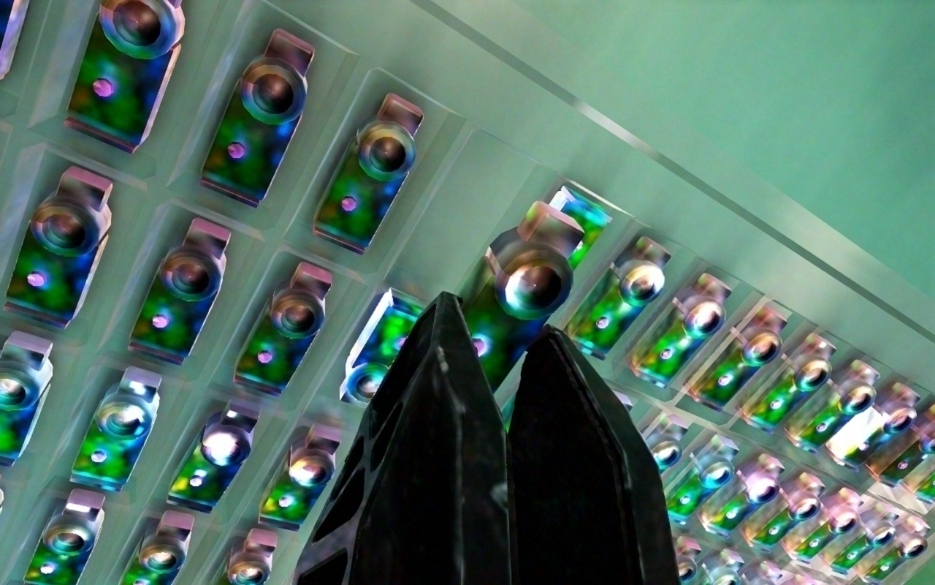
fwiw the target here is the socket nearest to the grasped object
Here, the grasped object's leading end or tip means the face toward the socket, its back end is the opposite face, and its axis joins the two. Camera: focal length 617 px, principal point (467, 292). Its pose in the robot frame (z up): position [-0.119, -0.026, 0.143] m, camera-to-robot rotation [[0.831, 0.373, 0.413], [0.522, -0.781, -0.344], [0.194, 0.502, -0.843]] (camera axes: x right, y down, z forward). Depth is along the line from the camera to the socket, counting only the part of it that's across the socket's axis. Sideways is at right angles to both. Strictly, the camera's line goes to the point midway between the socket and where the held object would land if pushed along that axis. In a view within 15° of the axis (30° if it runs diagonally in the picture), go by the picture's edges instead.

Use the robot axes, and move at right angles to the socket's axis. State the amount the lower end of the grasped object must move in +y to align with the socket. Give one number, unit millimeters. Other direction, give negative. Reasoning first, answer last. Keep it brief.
Move right ≈ 0.2 mm, along [0.57, 0.82, 0.00]
Move away from the camera ≈ 7.7 mm, along [0.82, -0.57, 0.00]
y: 0.2 × 0.82 + 7.7 × -0.57 = -4.2 mm
Answer: -4.2

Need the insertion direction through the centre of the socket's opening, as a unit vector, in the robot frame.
[0.00, 0.00, -1.00]

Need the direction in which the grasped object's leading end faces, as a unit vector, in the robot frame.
[0.00, -0.01, -1.00]

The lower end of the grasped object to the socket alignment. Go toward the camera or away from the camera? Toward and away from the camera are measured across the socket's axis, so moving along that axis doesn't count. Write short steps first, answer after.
Leading end at (498, 292), socket at (468, 227)
Gap along the axis ≈ 40.2 mm
Pushed straight in, it lands at (454, 199)
Its miss has a component of 32.0 px toward the camera
Scale that way ≈ 4.14 px/mm
Offset = 32.0 / 4.14 = 7.7 mm
Answer: Away

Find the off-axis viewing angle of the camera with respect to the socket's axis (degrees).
27 deg

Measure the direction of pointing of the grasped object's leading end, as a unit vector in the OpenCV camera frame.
[-0.20, -0.50, 0.84]

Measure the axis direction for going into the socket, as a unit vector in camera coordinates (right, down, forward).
[-0.19, -0.50, 0.84]

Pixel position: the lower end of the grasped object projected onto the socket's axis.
(515, 327)
